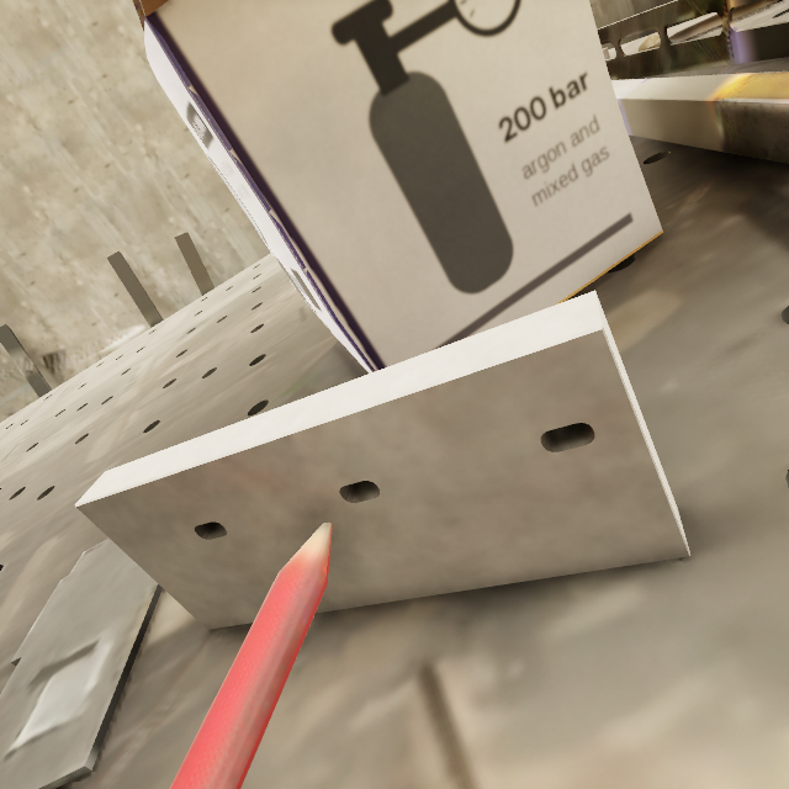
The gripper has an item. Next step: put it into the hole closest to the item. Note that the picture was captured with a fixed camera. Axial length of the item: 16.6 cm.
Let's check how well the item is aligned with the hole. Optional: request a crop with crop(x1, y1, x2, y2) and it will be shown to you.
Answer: crop(190, 400, 450, 660)
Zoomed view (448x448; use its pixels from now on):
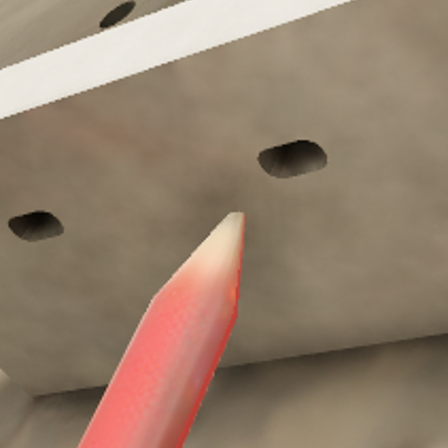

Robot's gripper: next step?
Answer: Tilt the item's rear end 3° right and 7° toward the camera, pivoting on its leading end. Move the item 5 mm right and 5 mm toward the camera. Then slide it straight in.

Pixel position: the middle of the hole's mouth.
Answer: (292, 159)

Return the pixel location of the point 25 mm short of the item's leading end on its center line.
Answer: (158, 383)

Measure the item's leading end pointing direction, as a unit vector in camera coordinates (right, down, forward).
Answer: [0.29, -0.64, 0.71]

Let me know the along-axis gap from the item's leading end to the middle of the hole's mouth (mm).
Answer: 8 mm

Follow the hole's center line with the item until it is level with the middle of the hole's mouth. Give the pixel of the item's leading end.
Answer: (254, 171)
